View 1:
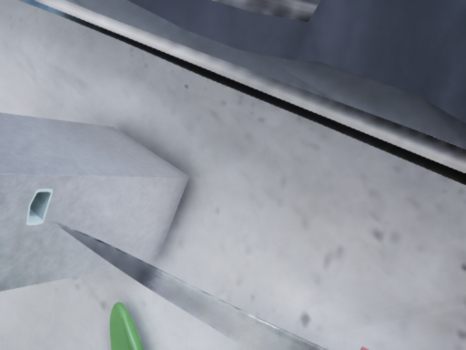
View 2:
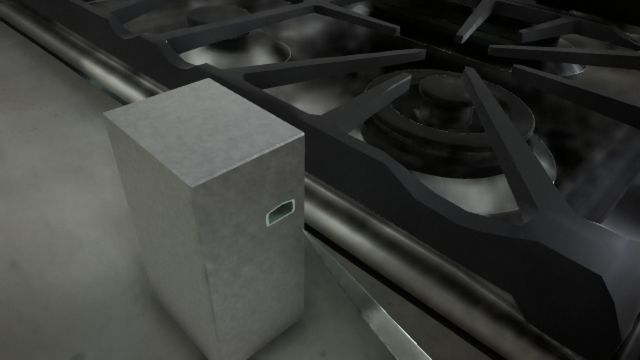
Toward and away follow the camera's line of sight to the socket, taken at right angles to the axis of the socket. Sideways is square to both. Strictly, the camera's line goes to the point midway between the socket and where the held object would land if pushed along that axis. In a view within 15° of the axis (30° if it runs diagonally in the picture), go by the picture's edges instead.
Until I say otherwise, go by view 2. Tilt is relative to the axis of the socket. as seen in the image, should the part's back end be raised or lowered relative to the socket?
it should be raised.

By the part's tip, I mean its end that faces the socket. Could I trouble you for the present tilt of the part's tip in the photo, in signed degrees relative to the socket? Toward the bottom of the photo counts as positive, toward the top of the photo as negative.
-11.4°

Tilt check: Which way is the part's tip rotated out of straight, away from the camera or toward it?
The tip is rotated 15.9° toward the camera.
